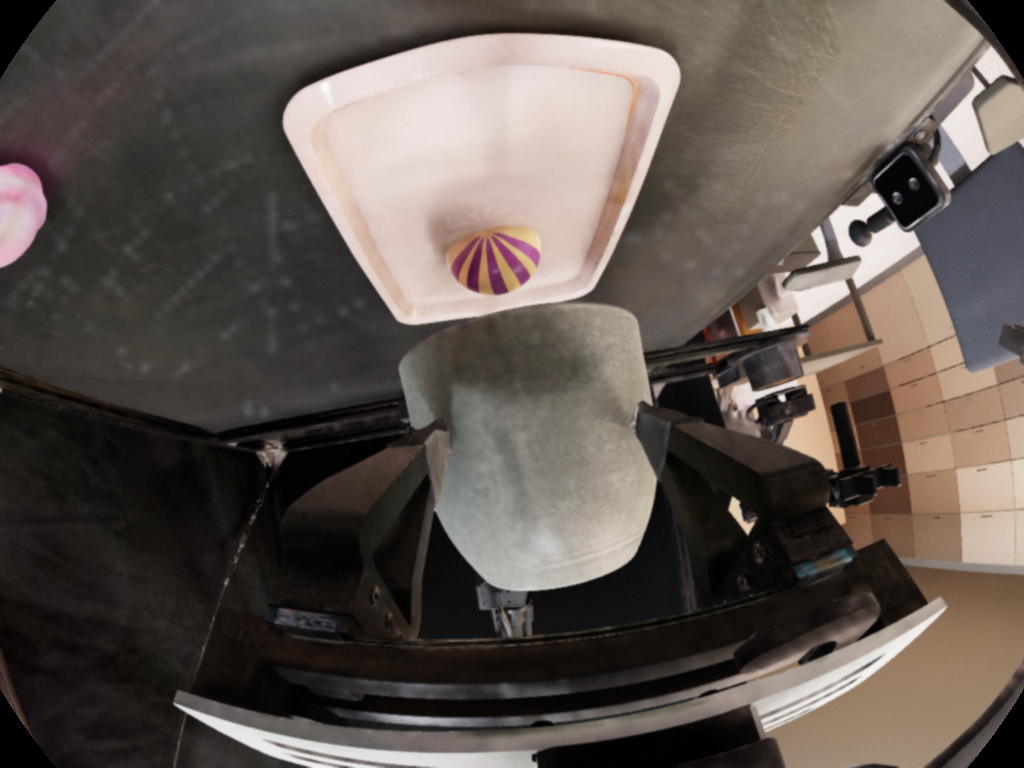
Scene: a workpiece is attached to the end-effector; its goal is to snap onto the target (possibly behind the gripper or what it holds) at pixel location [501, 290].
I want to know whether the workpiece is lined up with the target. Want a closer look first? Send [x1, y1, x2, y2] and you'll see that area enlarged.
[330, 170, 660, 500]
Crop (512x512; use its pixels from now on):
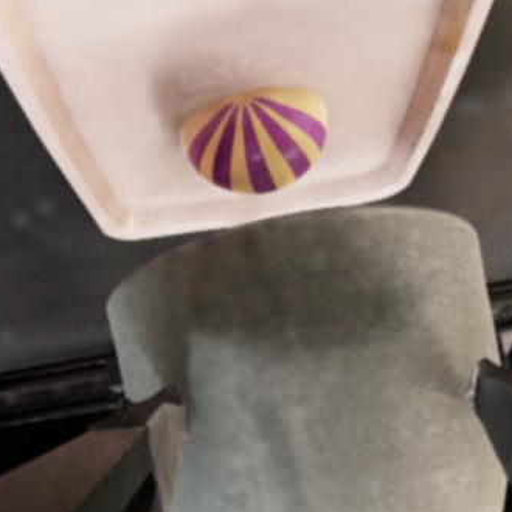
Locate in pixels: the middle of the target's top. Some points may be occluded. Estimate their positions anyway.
(266, 186)
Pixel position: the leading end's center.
(295, 280)
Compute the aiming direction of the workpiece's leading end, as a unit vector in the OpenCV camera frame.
[-0.18, -0.96, 0.21]
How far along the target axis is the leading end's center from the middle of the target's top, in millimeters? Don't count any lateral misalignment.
41.0 mm
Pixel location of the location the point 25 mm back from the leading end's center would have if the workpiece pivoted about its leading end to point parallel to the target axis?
(310, 352)
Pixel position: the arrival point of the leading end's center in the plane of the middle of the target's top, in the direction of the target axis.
(273, 173)
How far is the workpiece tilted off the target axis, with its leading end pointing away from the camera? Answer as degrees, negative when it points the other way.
-1
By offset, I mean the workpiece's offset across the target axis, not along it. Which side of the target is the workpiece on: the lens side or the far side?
the lens side
